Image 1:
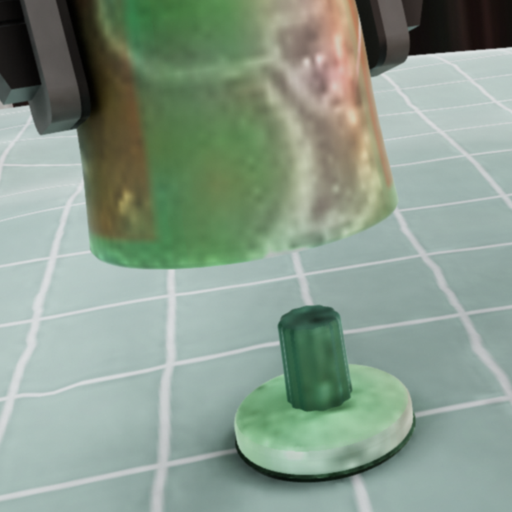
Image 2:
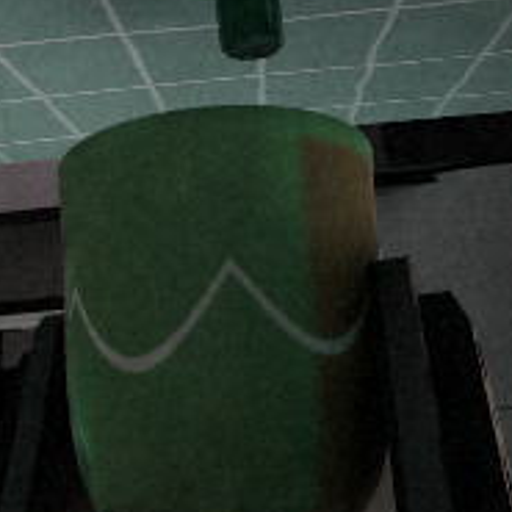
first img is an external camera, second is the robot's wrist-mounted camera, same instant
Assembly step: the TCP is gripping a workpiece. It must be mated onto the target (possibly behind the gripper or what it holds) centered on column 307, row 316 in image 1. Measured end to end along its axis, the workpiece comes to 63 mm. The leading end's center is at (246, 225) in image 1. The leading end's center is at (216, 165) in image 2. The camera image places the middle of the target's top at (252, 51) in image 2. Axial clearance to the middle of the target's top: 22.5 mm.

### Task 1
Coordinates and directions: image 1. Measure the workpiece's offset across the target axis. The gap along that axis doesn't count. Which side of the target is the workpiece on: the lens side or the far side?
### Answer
the lens side
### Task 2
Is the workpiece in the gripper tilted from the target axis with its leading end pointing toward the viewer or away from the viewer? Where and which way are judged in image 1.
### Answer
toward
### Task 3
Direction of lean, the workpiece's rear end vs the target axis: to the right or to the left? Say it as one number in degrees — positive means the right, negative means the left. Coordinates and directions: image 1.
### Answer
0
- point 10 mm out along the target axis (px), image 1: (301, 271)
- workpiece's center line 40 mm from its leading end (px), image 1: (212, 16)
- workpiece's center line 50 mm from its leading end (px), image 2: (238, 458)
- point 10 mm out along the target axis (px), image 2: (257, 97)
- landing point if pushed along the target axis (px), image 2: (208, 60)
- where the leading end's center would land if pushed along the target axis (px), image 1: (263, 328)
